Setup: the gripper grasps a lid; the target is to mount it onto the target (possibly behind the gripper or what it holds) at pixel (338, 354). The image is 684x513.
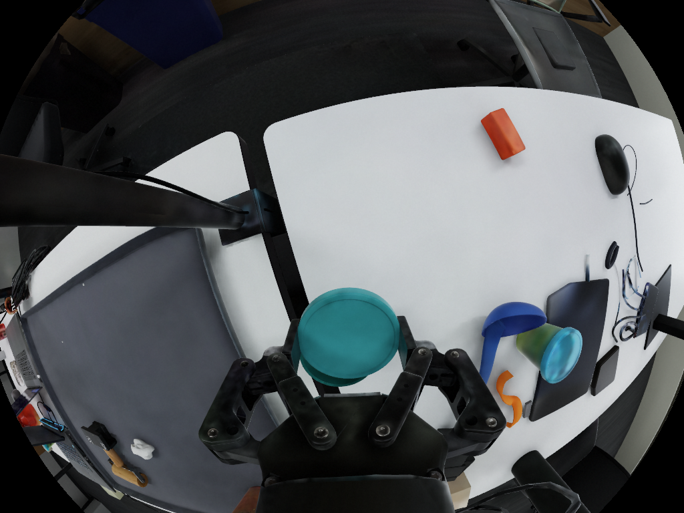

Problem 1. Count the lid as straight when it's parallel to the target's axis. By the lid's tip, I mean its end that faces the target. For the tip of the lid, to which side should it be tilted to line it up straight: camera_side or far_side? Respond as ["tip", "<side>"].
["tip", "far_side"]
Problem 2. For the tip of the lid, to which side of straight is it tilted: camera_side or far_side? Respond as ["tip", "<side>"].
["tip", "camera_side"]
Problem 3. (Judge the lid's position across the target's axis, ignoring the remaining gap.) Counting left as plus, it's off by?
-8 mm
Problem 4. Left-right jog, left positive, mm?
8 mm
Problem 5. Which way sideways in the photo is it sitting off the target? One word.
right
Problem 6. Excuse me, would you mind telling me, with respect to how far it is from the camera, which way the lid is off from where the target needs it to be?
Too near the camera
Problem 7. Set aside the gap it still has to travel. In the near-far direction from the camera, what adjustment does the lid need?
Move it farther from the camera.
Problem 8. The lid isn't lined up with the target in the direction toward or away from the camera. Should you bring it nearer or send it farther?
Farther
